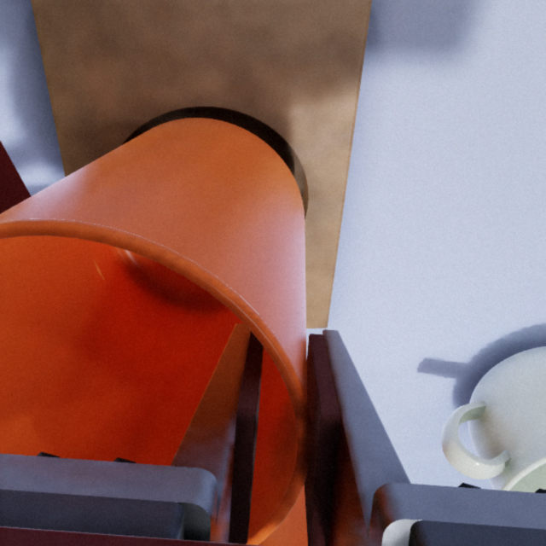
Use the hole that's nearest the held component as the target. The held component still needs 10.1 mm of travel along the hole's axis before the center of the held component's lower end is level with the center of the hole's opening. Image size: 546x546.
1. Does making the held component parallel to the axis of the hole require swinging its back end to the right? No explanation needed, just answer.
yes
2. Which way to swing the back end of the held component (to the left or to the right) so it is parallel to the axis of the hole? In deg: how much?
10 degrees right
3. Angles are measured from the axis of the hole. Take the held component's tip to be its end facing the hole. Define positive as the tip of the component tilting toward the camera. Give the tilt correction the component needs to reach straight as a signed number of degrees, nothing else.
10
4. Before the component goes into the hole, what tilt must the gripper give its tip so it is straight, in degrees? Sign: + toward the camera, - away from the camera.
+10°
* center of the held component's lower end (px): (205, 217)
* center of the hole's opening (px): (208, 202)
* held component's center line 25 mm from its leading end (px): (188, 248)
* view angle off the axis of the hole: 31 degrees
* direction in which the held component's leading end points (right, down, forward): [0.10, -0.45, 0.89]
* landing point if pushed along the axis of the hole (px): (205, 202)
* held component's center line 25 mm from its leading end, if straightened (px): (202, 261)
